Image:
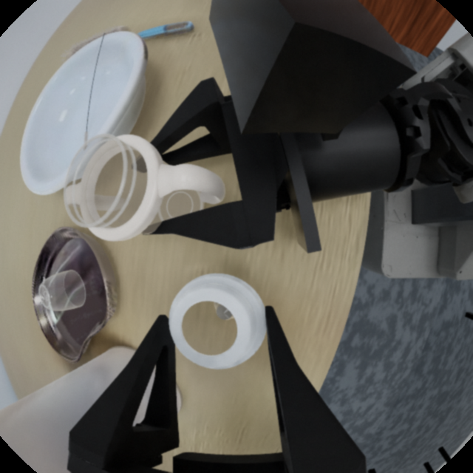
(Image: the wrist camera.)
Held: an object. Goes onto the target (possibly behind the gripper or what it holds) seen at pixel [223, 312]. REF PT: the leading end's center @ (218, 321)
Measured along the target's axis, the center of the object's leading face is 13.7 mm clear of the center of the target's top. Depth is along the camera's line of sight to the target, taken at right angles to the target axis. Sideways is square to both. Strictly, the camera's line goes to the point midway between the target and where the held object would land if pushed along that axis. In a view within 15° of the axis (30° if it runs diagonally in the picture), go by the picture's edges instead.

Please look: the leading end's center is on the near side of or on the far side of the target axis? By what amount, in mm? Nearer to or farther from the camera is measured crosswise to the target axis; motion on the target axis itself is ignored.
near side, 0.2 mm
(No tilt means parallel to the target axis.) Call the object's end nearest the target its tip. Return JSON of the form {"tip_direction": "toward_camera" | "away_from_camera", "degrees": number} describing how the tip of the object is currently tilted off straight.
{"tip_direction": "away_from_camera", "degrees": 14}
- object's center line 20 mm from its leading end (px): (210, 328)
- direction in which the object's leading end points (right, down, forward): [0.10, 0.23, 0.97]
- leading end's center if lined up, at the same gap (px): (218, 321)
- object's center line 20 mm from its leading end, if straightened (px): (207, 337)
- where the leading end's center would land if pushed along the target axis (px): (223, 312)
